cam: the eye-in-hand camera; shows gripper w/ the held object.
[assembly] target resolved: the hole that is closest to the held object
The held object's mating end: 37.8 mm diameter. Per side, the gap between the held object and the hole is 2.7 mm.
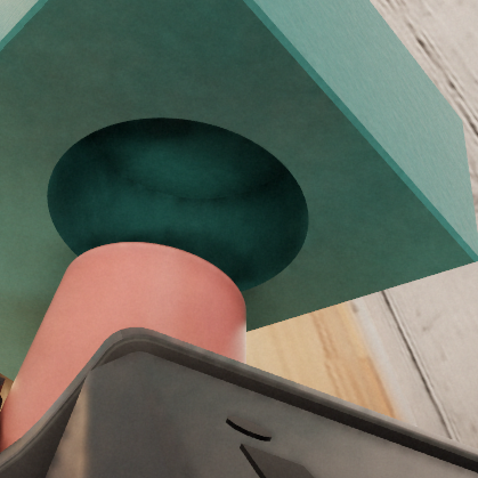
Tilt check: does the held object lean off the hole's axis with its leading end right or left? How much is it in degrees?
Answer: 0°

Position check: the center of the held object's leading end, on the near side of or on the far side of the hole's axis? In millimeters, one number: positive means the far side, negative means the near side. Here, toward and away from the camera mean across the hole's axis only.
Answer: 13.3

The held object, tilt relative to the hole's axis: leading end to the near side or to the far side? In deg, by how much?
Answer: 0°
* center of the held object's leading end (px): [151, 299]
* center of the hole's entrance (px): [170, 221]
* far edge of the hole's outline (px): [154, 293]
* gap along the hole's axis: 7.4 mm
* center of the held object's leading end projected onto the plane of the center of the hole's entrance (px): [158, 268]
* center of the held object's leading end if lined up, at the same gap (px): [163, 254]
